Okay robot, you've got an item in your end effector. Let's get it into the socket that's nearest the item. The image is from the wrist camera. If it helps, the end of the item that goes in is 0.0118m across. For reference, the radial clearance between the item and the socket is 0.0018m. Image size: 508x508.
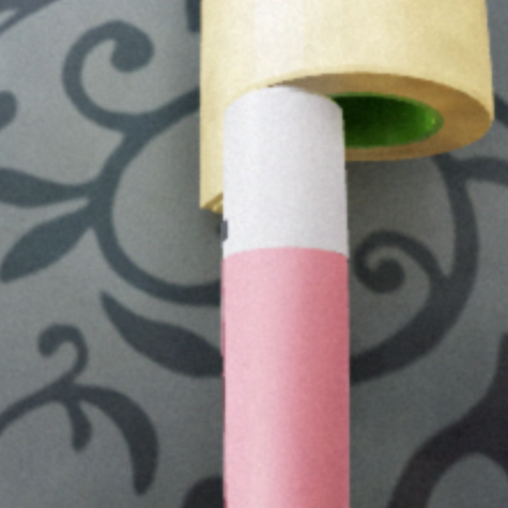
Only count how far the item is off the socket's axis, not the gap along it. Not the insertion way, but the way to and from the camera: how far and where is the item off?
6.0 mm too close to the camera

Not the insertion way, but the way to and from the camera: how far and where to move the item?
6.0 mm farther from the camera

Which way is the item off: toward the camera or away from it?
Toward the camera, 6.0 mm.

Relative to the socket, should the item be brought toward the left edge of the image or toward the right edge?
It should be brought toward the right edge.

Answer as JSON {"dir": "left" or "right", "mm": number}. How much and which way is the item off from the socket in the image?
{"dir": "left", "mm": 7.3}
